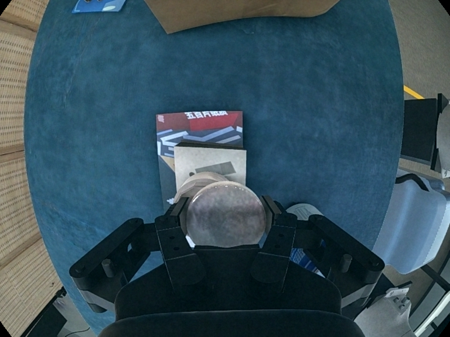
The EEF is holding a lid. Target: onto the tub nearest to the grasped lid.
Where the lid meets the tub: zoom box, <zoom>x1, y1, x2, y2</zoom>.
<zoom>140, 120, 310, 290</zoom>
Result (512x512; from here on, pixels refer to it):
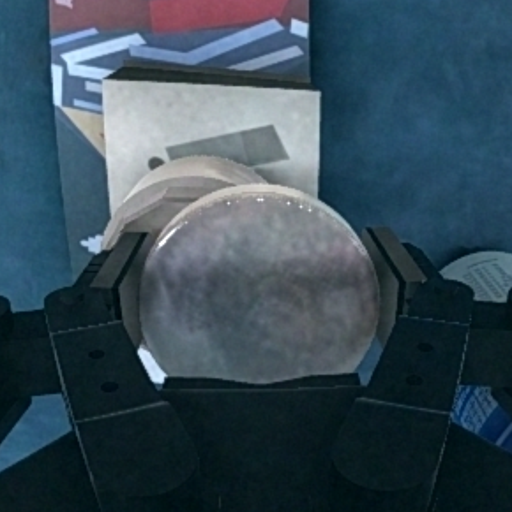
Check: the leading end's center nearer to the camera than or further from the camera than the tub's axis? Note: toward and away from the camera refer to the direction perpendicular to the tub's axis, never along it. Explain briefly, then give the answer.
Leading end at (258, 294), tub at (192, 288)
Gap along the axis ≈ 4.6 mm
Pushed straight on, it lands at (258, 286)
Its miss has a component of 10.0 px nearer to the camera
Scale that way ≈ 3.35 px/mm
Offset = 10.0 / 3.35 = 3.0 mm
=> Nearer
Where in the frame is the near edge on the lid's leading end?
(273, 183)
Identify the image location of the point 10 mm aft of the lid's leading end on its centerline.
(258, 309)
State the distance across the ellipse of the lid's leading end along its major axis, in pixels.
225
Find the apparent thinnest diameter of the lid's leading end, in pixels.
206
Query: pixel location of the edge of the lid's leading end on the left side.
(145, 279)
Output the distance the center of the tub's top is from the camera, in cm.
15.1 cm
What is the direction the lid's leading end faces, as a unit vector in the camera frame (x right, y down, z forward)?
[-0.01, -0.12, 0.99]
